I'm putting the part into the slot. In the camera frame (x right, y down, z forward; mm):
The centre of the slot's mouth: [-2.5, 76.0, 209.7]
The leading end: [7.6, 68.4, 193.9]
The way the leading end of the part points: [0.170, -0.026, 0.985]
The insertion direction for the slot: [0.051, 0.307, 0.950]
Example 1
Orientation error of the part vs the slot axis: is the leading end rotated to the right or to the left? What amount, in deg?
7 deg right

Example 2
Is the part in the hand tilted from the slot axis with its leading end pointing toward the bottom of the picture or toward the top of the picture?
up

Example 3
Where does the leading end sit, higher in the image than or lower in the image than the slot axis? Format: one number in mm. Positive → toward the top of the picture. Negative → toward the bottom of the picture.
2

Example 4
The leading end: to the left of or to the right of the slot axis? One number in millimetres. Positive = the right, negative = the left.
11
